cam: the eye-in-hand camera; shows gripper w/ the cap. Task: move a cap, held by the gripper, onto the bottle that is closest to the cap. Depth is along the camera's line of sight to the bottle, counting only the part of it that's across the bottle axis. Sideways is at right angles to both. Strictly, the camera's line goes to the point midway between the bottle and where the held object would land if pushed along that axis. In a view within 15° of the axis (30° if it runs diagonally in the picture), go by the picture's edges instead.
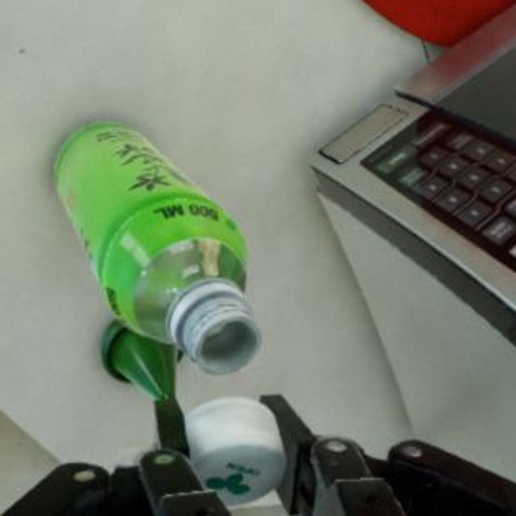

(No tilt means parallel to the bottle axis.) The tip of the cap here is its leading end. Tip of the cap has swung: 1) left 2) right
2
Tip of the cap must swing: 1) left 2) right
1
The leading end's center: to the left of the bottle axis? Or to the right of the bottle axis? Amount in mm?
left, 15 mm
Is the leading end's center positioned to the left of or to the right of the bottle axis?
left
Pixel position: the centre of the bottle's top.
[229, 347]
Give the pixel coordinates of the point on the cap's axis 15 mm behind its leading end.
[233, 472]
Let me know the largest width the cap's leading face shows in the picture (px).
102 px
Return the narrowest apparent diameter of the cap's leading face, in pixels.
67 px
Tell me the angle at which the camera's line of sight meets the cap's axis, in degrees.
49 deg
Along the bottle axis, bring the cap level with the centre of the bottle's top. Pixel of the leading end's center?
[185, 356]
